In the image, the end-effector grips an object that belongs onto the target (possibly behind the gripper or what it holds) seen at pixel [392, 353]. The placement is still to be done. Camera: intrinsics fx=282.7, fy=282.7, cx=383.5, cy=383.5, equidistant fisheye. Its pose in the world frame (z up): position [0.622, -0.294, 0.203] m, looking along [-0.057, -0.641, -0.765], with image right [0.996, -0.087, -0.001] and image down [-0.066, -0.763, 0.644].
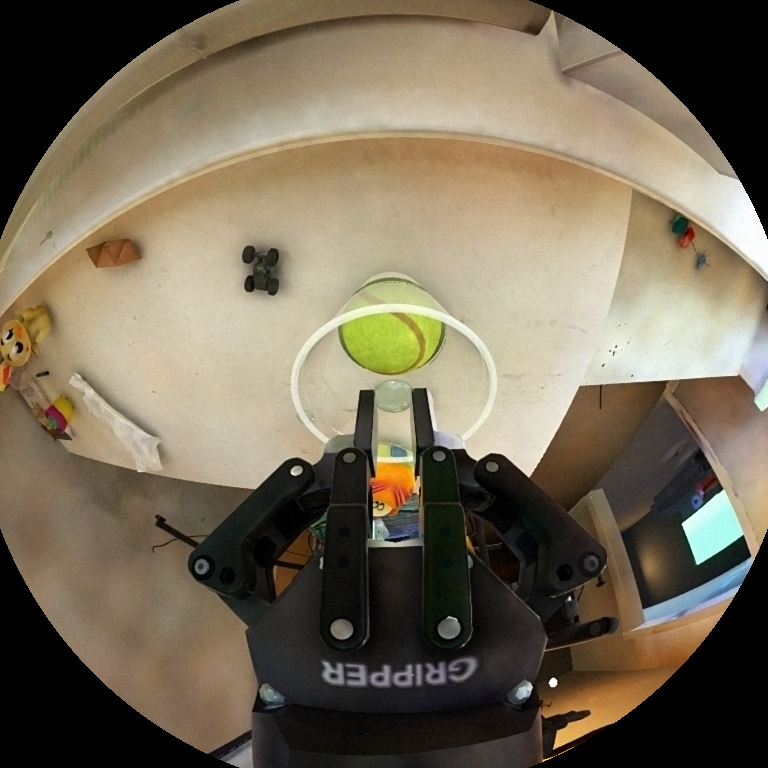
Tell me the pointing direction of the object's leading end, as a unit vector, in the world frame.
[0.01, 0.09, -1.00]
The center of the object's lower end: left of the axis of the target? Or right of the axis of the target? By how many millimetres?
Left, 0.3 mm
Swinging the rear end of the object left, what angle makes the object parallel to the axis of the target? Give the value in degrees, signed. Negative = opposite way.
-1
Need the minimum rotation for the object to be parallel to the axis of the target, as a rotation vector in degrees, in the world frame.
[-5, 1, 0]
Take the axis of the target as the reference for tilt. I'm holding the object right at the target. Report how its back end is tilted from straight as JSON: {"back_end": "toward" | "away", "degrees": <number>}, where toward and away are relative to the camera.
{"back_end": "away", "degrees": 5}
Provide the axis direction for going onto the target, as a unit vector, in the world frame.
[0.00, 0.00, -1.00]
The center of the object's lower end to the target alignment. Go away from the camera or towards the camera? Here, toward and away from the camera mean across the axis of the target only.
Towards
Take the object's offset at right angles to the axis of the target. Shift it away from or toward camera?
Toward
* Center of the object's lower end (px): (393, 391)
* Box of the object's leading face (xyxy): [372, 376, 414, 405]
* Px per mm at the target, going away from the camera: 1.5
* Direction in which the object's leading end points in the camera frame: [0.01, -0.71, 0.71]
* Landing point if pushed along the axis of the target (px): (392, 355)
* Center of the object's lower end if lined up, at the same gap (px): (394, 389)
